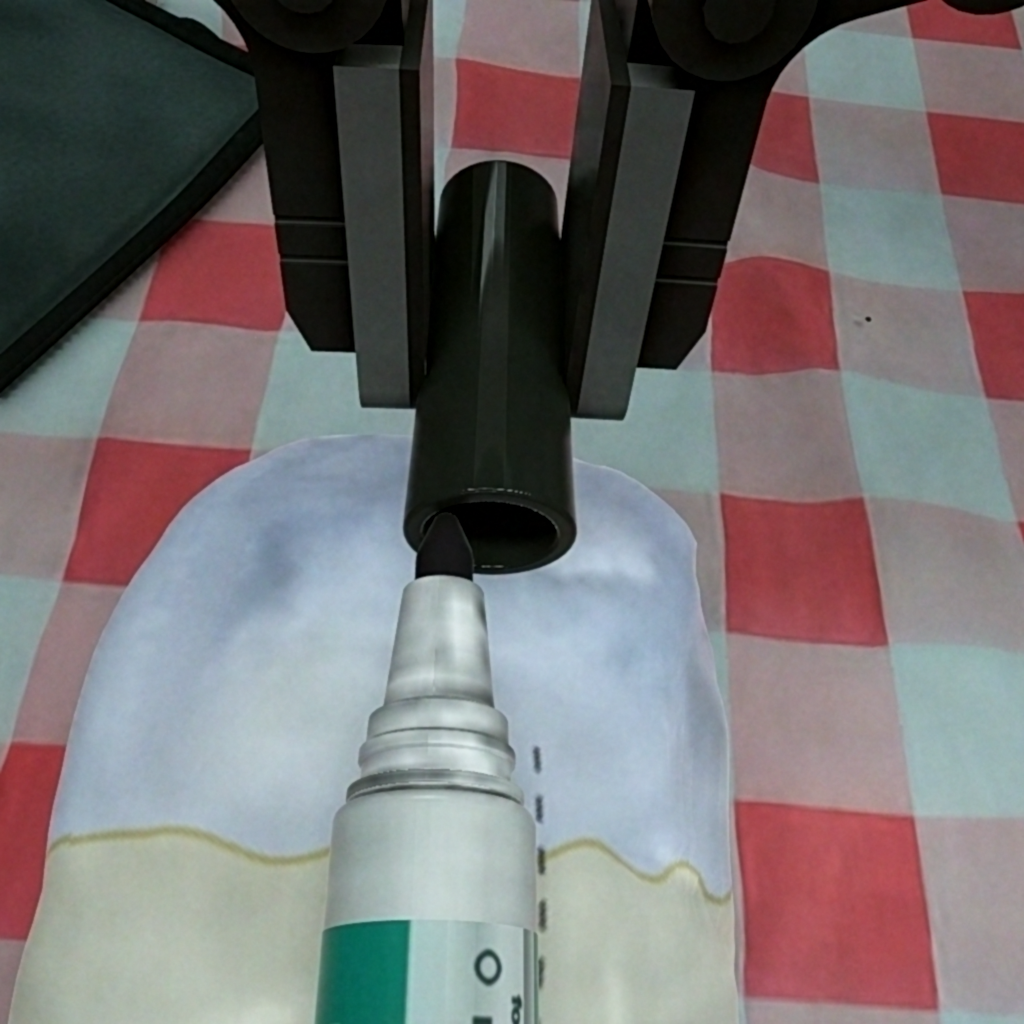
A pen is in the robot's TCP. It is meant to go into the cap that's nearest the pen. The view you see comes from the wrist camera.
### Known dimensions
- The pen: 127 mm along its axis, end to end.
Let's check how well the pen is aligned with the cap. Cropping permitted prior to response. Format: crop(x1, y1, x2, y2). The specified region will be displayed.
crop(230, 390, 700, 860)
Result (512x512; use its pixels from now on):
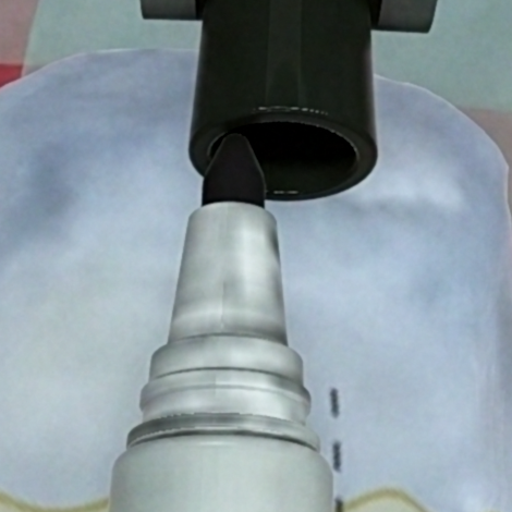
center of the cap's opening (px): [283, 160]
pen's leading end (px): [235, 137]
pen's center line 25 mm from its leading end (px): [224, 440]
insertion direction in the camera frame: [0.01, -0.87, 0.50]
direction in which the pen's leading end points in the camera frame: [0.00, -0.87, 0.49]
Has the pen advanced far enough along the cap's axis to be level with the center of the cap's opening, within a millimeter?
yes
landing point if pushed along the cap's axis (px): [235, 135]
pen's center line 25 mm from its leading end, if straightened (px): [220, 439]
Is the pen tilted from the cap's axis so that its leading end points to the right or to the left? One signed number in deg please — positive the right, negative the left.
-1
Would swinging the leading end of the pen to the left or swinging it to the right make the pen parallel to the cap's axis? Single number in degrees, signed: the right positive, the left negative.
1
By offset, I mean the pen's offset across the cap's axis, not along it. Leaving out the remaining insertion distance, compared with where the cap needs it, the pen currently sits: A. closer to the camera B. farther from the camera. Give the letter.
A
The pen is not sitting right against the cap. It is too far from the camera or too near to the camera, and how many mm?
Too near to the camera, by 3.9 mm.
